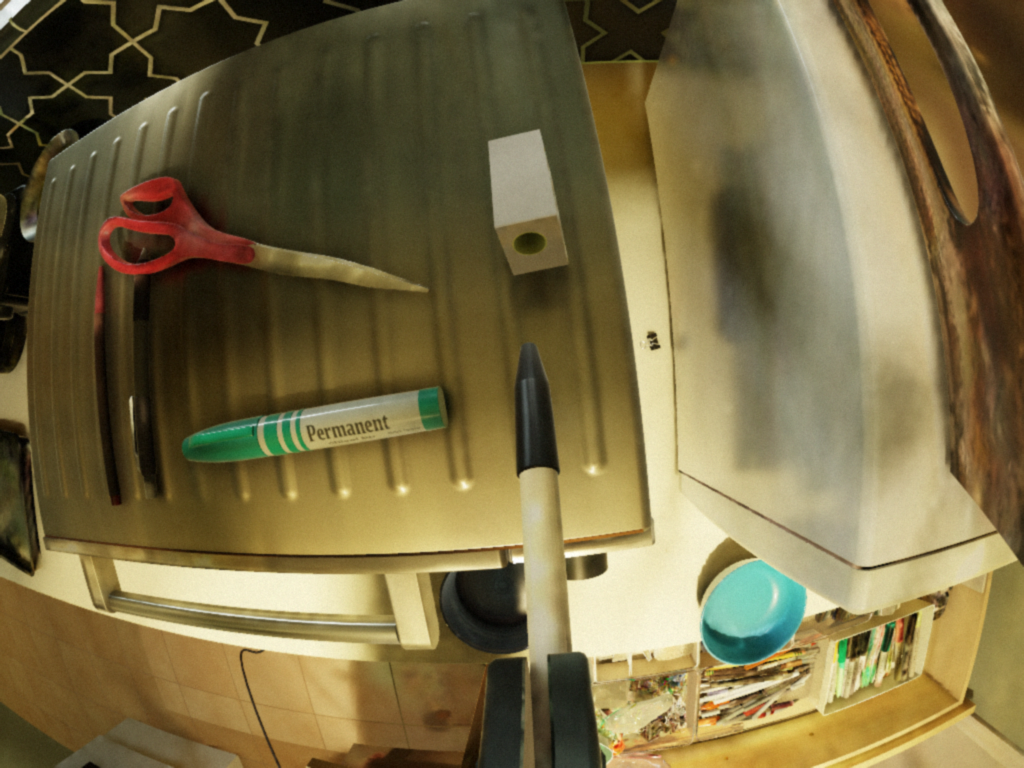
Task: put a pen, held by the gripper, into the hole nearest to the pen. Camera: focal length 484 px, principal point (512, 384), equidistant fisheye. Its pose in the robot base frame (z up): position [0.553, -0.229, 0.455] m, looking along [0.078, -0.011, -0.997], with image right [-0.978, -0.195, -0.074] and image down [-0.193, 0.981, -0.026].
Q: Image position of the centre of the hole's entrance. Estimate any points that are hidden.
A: (529, 243)
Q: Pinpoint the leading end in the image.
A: (528, 346)
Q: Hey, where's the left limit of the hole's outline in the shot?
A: (513, 245)
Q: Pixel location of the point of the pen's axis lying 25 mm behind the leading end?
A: (535, 437)
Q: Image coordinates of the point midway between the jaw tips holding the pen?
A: (545, 683)
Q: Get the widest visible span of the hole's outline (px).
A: 32
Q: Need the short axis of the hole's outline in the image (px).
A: 22
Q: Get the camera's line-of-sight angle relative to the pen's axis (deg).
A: 52
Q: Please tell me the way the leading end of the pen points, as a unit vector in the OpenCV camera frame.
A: [-0.04, -0.83, 0.55]
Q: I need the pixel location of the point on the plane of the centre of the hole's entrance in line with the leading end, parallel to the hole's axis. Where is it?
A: (516, 233)
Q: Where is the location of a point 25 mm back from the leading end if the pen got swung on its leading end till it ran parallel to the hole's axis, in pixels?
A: (538, 443)
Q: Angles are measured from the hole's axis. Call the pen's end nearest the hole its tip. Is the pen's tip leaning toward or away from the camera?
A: It's leaning away from the camera.
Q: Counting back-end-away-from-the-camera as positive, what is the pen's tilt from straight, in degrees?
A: -7 degrees
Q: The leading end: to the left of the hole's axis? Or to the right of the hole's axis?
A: Left
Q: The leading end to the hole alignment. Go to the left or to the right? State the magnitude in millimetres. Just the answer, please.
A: 3.5 mm right
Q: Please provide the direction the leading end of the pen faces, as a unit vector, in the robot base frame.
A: [0.25, -0.81, -0.53]
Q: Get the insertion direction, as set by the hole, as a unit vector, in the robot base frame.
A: [0.28, -0.87, -0.42]
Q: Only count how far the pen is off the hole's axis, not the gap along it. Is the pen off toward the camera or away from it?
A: toward
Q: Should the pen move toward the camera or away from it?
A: away
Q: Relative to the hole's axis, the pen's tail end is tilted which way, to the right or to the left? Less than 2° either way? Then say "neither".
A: neither
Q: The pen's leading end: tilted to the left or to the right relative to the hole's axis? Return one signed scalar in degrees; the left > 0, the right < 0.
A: -1
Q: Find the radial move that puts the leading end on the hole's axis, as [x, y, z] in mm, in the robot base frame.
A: [-4.0, 1.0, -4.7]
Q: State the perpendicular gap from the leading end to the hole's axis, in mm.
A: 6.2
